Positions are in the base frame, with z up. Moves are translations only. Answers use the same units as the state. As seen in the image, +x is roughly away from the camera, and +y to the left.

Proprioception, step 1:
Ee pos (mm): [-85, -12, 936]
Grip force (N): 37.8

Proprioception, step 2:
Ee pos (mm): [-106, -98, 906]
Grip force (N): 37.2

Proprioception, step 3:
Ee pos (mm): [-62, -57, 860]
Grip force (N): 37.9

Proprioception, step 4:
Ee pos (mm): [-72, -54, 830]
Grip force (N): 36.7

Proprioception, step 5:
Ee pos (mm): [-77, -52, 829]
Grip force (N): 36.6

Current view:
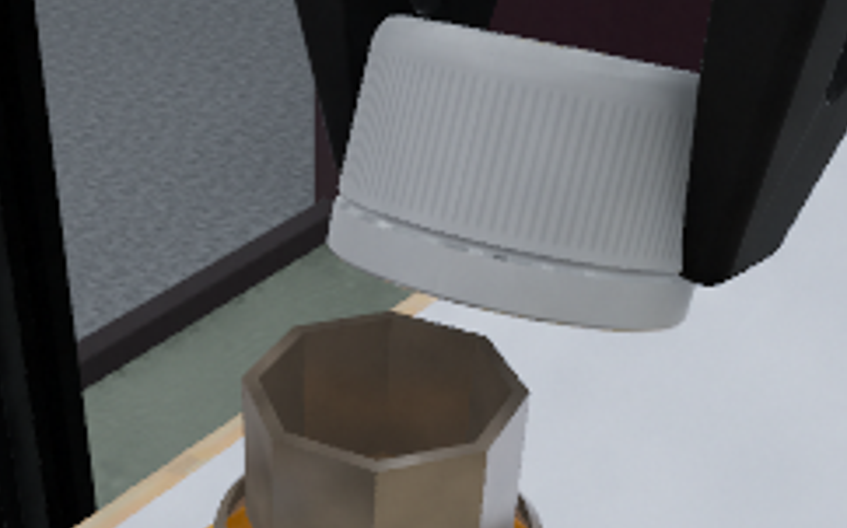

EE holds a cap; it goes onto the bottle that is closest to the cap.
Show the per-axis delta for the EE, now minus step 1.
[8, -40, -107]
